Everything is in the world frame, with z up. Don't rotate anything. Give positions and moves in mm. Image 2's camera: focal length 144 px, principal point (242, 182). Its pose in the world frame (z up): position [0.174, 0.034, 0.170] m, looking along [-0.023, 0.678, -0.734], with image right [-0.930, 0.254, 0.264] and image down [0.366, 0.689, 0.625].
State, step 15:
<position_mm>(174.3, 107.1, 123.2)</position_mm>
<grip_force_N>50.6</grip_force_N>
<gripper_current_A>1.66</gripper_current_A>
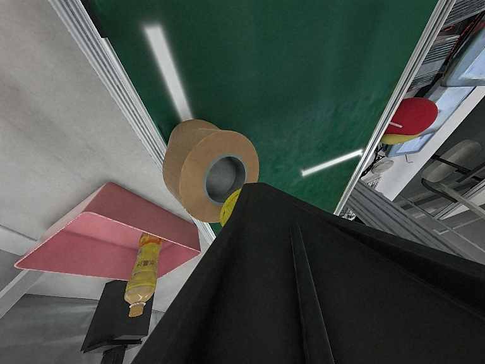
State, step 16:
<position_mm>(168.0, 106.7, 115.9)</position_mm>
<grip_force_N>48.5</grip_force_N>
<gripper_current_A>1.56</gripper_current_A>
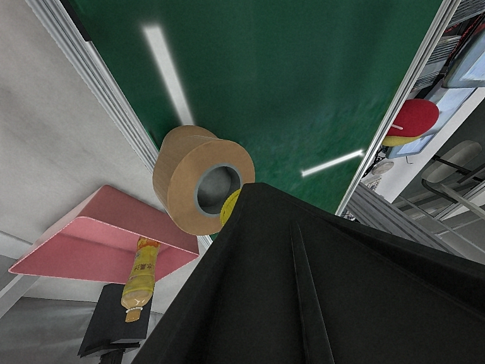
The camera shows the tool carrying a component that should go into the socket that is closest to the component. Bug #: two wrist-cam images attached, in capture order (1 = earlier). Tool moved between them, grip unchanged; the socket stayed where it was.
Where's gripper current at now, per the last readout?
1.56 A

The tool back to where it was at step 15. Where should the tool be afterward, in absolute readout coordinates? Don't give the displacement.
(174.3, 107.1, 123.2)

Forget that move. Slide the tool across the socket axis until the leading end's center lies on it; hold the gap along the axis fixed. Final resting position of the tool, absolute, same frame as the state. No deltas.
(168.6, 98.5, 115.4)
